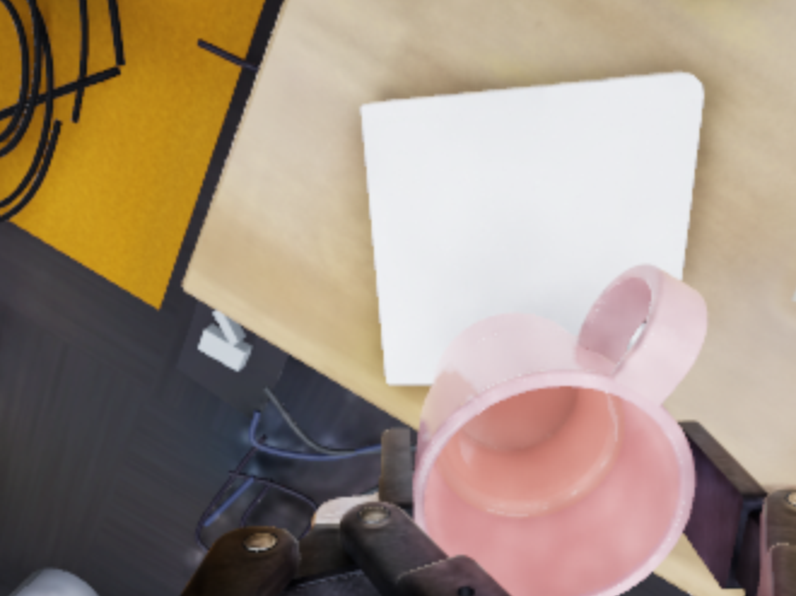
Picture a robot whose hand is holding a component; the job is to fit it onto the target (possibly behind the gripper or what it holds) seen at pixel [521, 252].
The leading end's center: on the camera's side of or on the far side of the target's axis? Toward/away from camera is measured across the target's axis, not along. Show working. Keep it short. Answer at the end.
Leading end at [510, 386], target at [521, 252]
Gap along the axis ≈ 26.4 mm
Pushed straight on, it lands at [518, 352]
Its miss has a component of 97.5 px away from the camera
Scale that way ≈ 2.99 px/mm
Offset = 97.5 / 2.99 = 32.6 mm
Answer: Far side

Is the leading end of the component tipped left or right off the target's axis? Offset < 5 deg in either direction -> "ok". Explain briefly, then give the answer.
Leading end at [510, 386]
50 mm back along its center line: [540, 469]
If it were straight, that would be at [486, 476]
The difference has a component of 48.7 px right
At about 4.22 px/mm, that's 48.7 / 4.22 = 11.5 mm
Its rear end leans asin(11.5 / 50) = 13° that way, so its leading end points left
Answer: Left

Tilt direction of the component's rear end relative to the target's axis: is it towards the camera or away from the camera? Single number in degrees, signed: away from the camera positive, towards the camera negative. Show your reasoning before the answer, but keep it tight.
Leading end at [510, 386]
50 mm back along its center line: [540, 469]
If it were straight, that would be at [486, 476]
The difference has a component of 17.9 px towards the camera
At about 3.52 px/mm, that's 17.9 / 3.52 = 5.1 mm
Its rear end leans asin(5.1 / 50) = 6° that way, so its leading end points away from the camera
Answer: -6
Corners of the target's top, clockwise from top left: [353, 98], [706, 71], [674, 390], [386, 384]
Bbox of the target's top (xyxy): [353, 71, 706, 390]
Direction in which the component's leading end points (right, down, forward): [-0.03, -0.45, 0.89]
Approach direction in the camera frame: [0.22, -0.48, 0.85]
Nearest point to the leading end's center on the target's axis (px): [512, 277]
